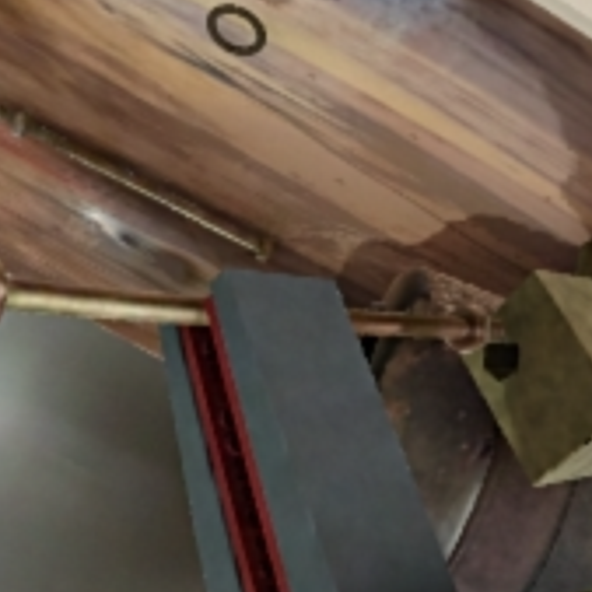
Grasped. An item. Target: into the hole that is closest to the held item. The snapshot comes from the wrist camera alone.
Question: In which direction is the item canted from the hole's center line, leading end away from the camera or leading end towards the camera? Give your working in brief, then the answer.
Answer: If it were straight, the item would be seen about 37° from end-on
It's seen about 33° from end-on
Its rear end leans 37 - 33 = 4° towards the camera, so its leading end points away from the camera
Final answer: away

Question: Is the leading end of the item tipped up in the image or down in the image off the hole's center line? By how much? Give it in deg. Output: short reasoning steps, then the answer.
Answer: Leading end at (497, 330)
50 mm back along its center line: (349, 321)
If it were straight, that would be at (334, 318)
The difference has a component of 2.2 px down in the image
At about 5.44 px/mm, that's 2.2 / 5.44 = 0.4 mm
Its rear end leans asin(0.4 / 50) = 0° that way
Final answer: 0 deg
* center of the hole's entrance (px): (501, 356)
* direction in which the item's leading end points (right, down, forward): [0.77, 0.12, 0.63]
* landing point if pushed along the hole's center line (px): (502, 330)
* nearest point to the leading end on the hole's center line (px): (495, 356)
